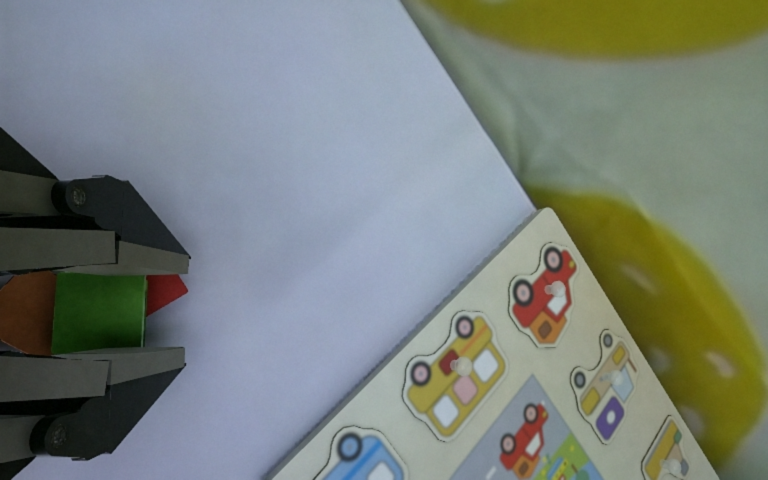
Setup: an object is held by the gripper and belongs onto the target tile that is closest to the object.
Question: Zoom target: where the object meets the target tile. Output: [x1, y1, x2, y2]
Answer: [30, 240, 210, 420]
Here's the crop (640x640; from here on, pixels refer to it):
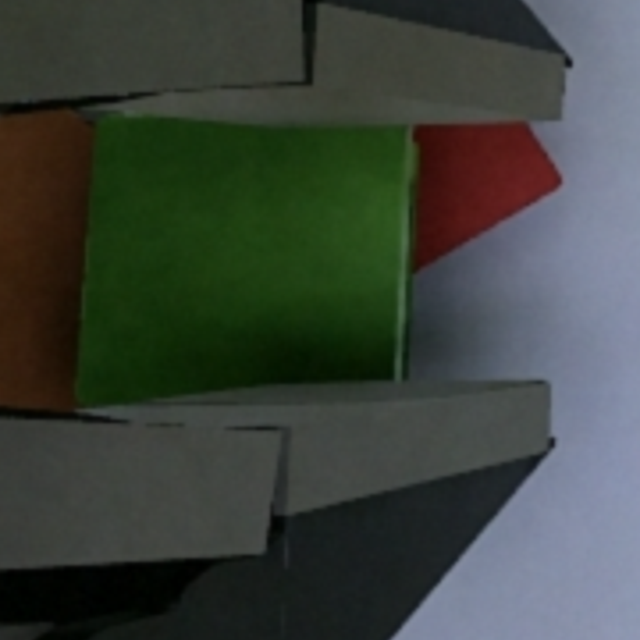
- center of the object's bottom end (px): (255,255)
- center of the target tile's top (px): (268,268)
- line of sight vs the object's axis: 15°
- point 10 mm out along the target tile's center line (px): (265,267)
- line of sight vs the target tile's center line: 2°
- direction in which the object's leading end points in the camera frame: [-0.25, 0.14, 0.96]
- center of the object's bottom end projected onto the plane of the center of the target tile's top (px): (260,257)

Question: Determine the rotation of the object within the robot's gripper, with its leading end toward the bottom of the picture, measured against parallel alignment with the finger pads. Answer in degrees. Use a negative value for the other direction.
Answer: 0

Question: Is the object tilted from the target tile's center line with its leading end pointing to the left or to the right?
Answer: right

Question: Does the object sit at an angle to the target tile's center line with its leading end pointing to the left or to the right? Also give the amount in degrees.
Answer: right, 14°

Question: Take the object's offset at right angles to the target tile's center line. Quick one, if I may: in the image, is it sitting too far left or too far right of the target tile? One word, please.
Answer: left

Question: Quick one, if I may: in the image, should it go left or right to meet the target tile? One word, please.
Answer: right

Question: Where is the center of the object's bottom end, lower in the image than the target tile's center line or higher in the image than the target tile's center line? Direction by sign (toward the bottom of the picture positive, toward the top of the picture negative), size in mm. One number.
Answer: -1.0
